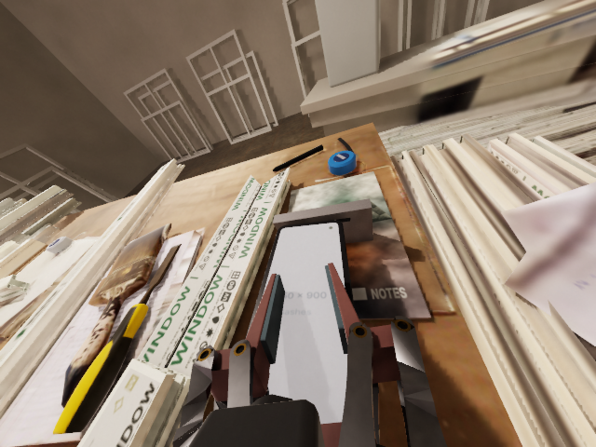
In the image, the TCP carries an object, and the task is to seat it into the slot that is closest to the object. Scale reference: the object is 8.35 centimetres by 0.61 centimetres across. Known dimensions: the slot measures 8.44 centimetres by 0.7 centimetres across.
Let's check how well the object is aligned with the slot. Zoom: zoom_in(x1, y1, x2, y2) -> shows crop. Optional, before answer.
zoom_in(180, 190, 430, 440)
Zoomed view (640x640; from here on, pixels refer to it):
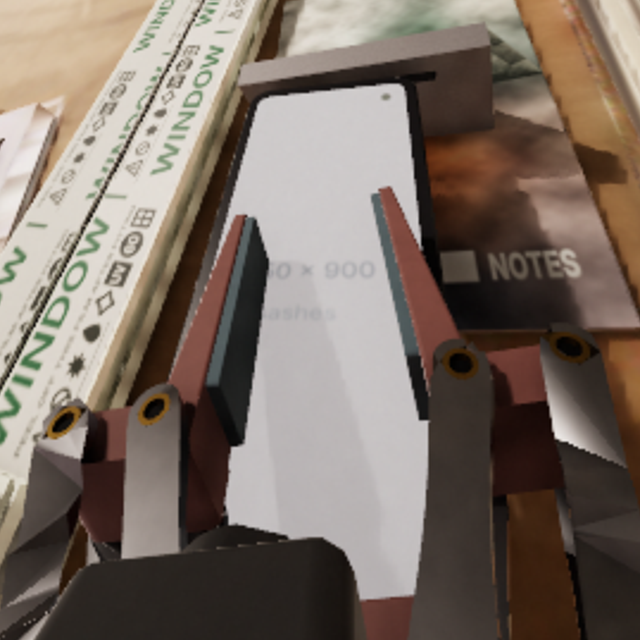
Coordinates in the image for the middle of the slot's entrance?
(353, 87)
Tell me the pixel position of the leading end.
(331, 87)
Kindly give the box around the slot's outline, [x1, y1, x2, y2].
[277, 70, 437, 101]
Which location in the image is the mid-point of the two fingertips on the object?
(318, 228)
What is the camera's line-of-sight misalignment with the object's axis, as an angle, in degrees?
40
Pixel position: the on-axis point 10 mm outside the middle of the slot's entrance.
(353, 102)
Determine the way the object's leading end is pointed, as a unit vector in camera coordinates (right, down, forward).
[0.11, -0.63, 0.77]
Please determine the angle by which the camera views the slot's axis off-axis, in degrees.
50
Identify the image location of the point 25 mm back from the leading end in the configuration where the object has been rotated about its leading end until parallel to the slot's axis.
(328, 127)
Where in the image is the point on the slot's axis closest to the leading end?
(353, 95)
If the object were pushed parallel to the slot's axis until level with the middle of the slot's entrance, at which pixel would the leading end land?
(331, 78)
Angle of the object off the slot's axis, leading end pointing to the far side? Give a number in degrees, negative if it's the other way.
10
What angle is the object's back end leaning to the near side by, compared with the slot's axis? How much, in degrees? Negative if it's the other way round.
10
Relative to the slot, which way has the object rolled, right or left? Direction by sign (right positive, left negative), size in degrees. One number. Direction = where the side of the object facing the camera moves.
5
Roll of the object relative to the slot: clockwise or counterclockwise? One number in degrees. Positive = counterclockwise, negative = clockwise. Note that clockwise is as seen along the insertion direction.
-5
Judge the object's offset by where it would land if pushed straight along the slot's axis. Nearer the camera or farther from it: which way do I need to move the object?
Farther from it.
